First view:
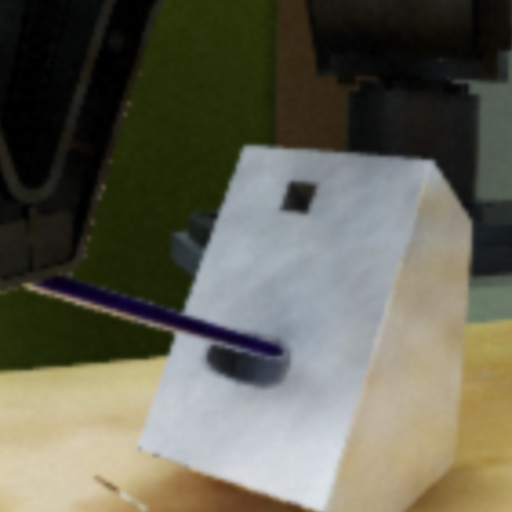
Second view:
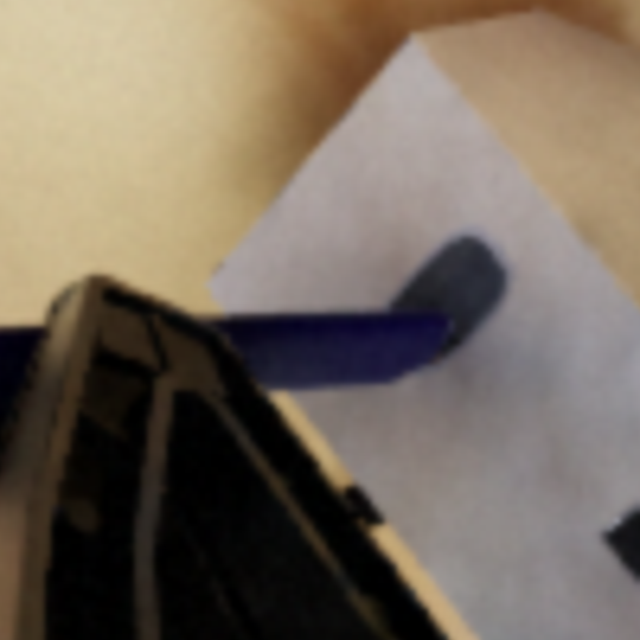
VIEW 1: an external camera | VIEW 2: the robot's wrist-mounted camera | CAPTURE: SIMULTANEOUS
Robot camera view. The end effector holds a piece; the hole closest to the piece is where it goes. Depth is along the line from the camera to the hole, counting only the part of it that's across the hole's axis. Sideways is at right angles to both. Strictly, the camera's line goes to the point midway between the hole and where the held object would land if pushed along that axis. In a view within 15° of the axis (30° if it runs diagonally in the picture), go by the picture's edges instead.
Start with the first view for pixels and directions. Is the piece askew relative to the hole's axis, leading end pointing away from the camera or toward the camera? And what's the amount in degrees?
Toward, 7°
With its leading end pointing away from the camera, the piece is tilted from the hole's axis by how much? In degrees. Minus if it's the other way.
-7
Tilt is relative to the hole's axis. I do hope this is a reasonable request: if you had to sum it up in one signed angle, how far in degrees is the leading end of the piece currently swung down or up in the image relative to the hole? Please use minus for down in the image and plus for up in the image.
+9°
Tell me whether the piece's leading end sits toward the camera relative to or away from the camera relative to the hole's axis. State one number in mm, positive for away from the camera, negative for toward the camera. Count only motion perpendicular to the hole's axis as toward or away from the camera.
-4.0
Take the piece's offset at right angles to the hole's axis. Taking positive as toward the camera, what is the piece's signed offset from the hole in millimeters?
+4.0 mm
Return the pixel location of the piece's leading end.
(269, 350)
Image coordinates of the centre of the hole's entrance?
(244, 357)
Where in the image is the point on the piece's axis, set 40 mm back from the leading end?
(90, 295)
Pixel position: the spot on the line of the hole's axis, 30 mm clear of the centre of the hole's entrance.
(144, 301)
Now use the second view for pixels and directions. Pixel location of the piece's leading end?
(430, 345)
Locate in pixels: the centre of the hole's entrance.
(444, 302)
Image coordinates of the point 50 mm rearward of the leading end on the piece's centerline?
(123, 366)
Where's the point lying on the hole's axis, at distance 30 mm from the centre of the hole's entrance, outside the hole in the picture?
(272, 370)
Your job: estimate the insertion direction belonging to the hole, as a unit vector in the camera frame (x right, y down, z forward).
[0.58, -0.22, 0.79]
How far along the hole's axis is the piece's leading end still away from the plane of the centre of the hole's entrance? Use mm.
0.2 mm
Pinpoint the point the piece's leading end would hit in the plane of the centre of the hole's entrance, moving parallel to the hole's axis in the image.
(431, 344)
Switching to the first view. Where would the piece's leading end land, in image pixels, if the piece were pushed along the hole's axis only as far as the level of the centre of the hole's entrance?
(269, 350)
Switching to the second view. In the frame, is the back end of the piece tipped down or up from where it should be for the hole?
up
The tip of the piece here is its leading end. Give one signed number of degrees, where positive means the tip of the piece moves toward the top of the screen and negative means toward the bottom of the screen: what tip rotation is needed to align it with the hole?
10
